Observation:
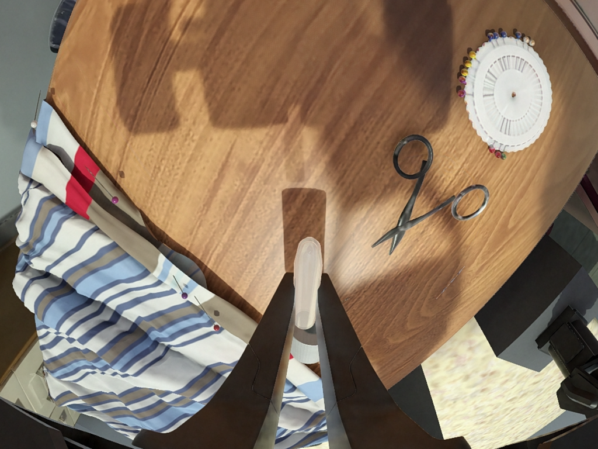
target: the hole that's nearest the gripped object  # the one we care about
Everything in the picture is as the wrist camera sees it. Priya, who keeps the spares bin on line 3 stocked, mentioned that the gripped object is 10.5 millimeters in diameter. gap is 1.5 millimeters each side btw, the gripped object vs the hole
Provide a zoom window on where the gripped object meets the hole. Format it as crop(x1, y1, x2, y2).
crop(250, 260, 350, 360)
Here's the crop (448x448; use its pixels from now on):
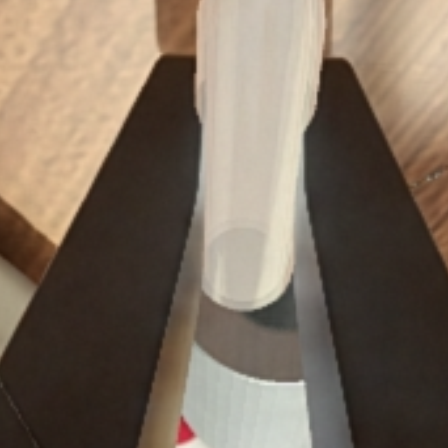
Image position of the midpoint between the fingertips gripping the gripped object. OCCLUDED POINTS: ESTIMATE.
(244, 87)
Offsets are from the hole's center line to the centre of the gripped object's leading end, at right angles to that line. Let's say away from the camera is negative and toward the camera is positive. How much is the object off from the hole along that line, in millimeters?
+1.4 mm
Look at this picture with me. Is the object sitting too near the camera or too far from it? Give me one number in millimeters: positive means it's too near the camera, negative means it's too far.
+1.4 mm
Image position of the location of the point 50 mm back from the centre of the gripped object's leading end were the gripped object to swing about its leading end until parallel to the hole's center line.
(264, 40)
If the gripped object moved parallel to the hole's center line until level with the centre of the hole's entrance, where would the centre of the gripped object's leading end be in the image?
(242, 279)
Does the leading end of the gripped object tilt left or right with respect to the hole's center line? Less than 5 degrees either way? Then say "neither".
neither
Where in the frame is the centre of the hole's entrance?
(284, 273)
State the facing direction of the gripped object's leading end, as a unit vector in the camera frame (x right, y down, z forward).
[-0.01, 0.60, 0.80]
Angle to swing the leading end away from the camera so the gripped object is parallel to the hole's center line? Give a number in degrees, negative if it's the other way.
-1
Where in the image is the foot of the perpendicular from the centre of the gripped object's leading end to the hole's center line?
(287, 257)
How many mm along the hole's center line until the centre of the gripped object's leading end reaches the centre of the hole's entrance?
5.3 mm
